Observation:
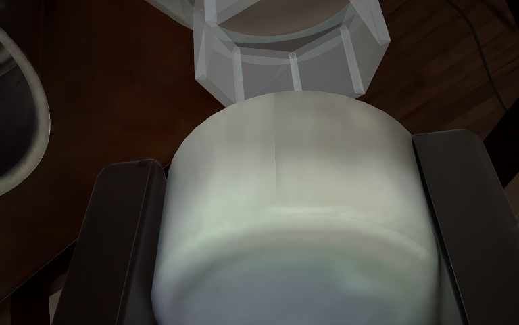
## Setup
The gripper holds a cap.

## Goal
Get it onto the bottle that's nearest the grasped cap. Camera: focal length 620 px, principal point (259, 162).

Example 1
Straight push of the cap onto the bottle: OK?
Not yet. Tilt the cap's rear end 3.8 degrees to the right and 11.4 degrees away from the viewer, pivoting on its leading end. Move the cap 1.7 mm to the right and 5.1 mm toward the viewer. Then slide it straight on.
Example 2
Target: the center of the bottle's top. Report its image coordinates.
(290, 60)
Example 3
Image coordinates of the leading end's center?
(296, 195)
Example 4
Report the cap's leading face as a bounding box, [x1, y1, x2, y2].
[167, 88, 428, 275]
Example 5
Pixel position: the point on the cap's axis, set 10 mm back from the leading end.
(300, 263)
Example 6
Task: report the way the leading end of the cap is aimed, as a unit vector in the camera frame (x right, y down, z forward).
[0.01, -0.67, 0.74]
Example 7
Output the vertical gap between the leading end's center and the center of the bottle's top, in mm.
16.6
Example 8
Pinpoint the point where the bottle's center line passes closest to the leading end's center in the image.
(307, 167)
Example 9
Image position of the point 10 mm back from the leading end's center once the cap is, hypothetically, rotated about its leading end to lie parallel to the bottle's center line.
(308, 273)
